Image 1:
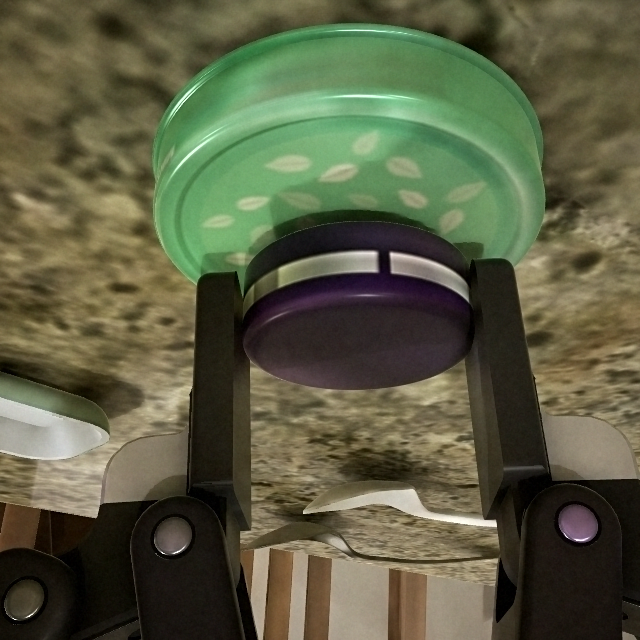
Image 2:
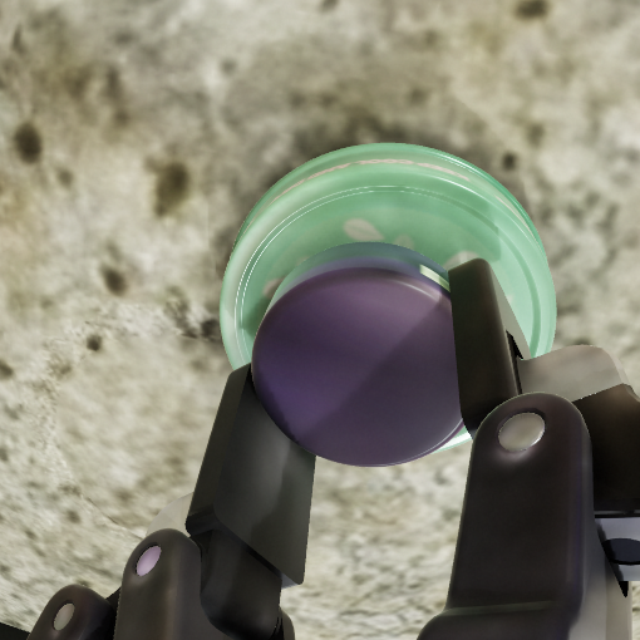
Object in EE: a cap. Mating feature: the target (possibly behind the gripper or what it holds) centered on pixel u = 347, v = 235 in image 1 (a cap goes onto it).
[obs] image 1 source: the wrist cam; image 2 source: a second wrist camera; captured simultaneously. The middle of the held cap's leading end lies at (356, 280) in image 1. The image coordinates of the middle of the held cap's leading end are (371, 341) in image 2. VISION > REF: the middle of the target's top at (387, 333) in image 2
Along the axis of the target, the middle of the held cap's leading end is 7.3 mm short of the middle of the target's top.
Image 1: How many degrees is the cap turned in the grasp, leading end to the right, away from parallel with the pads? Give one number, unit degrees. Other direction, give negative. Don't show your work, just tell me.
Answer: 1

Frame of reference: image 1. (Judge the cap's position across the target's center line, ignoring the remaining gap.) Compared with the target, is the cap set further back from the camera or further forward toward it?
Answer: Further back

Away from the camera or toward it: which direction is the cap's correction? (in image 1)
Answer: Toward the camera.

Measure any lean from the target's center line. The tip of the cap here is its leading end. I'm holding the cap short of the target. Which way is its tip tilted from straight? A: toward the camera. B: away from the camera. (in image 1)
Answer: A

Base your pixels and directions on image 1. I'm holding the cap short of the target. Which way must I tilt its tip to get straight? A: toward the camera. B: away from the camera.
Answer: B

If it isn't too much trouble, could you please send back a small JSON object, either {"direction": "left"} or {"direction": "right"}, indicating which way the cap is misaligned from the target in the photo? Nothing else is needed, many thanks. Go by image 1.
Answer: {"direction": "right"}

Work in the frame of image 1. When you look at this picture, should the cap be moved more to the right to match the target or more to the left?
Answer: left
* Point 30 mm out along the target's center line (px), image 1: (351, 391)
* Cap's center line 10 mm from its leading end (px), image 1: (358, 332)
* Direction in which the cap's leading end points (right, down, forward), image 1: [-0.01, -0.90, 0.43]
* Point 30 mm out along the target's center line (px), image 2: (385, 433)
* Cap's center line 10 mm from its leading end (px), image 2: (367, 370)
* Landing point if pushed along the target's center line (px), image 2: (372, 321)
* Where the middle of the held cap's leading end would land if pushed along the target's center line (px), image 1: (355, 246)

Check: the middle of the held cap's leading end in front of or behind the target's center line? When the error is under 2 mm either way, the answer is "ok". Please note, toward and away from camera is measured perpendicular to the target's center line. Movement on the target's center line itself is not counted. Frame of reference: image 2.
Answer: In front

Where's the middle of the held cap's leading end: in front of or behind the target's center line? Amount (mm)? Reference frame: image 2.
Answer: 2.5 mm in front

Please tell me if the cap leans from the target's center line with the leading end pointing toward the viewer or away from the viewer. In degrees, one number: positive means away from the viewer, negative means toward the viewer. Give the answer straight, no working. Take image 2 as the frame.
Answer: 2
